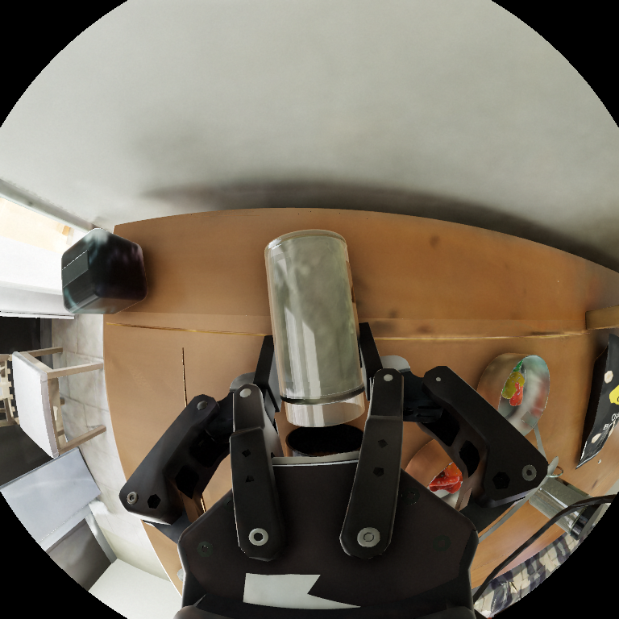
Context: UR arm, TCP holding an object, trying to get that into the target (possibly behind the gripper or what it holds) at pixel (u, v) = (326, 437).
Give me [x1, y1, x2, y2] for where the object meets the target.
[140, 190, 480, 530]
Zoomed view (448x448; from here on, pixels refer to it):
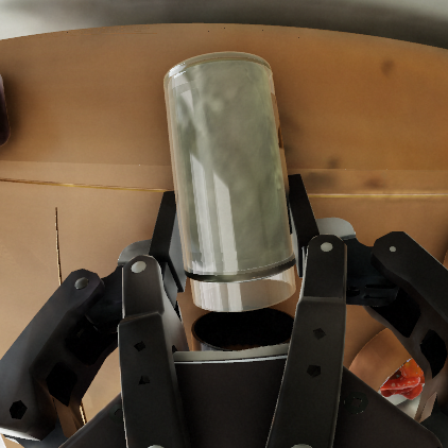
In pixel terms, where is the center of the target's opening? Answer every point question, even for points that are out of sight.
(245, 325)
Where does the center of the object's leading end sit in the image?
(244, 293)
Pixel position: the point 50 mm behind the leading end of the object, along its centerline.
(228, 166)
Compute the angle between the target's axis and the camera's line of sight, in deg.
63 degrees
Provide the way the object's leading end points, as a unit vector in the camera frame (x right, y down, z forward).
[0.12, 0.99, -0.11]
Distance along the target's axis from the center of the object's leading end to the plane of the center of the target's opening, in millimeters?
16.3 mm
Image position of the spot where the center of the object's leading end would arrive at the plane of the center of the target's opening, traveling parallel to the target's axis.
(244, 329)
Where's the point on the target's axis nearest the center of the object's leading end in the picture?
(244, 289)
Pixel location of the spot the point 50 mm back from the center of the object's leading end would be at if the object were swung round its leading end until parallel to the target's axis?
(241, 164)
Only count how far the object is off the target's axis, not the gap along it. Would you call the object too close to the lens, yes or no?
Yes
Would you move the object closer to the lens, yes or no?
No
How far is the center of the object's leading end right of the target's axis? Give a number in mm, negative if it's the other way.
-0.2
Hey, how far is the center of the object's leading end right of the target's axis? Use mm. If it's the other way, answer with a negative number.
-0.2
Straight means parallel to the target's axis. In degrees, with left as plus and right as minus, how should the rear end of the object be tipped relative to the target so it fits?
-6°
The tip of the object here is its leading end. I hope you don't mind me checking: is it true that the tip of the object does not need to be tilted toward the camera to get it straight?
Yes
